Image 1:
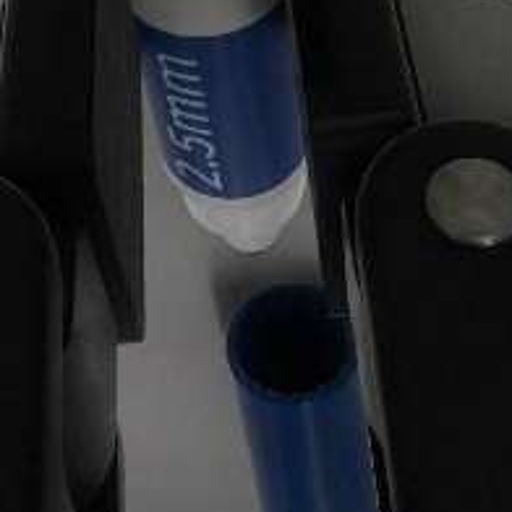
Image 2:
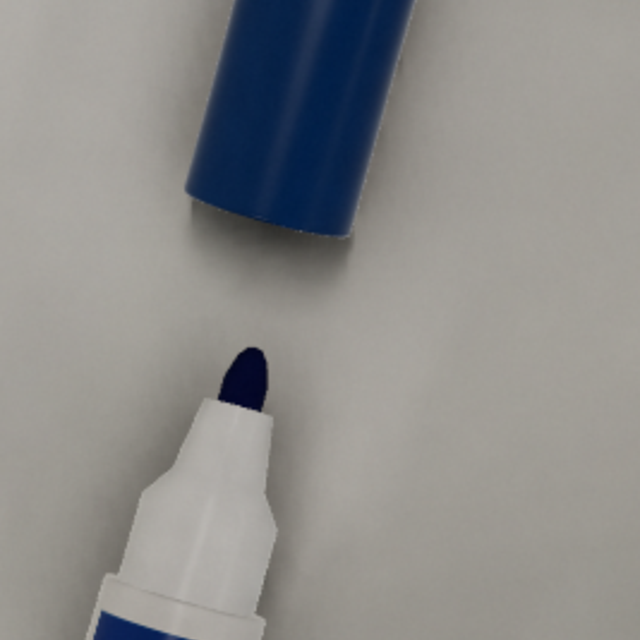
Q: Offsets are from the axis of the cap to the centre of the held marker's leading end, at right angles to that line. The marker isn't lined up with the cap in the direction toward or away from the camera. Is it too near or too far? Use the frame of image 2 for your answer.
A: Too far
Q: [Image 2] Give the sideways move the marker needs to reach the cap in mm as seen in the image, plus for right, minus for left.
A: -2 mm
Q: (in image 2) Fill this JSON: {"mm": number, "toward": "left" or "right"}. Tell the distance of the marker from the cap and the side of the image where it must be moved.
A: {"mm": 2, "toward": "left"}
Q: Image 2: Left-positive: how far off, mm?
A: -2 mm
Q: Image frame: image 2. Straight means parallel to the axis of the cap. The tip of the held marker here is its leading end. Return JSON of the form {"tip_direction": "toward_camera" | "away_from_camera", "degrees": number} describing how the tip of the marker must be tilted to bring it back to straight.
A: {"tip_direction": "toward_camera", "degrees": 14}
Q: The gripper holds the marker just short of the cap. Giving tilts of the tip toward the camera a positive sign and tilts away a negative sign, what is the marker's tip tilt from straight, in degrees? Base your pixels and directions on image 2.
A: -14°
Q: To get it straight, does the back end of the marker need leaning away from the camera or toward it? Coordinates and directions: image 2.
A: Away from the camera
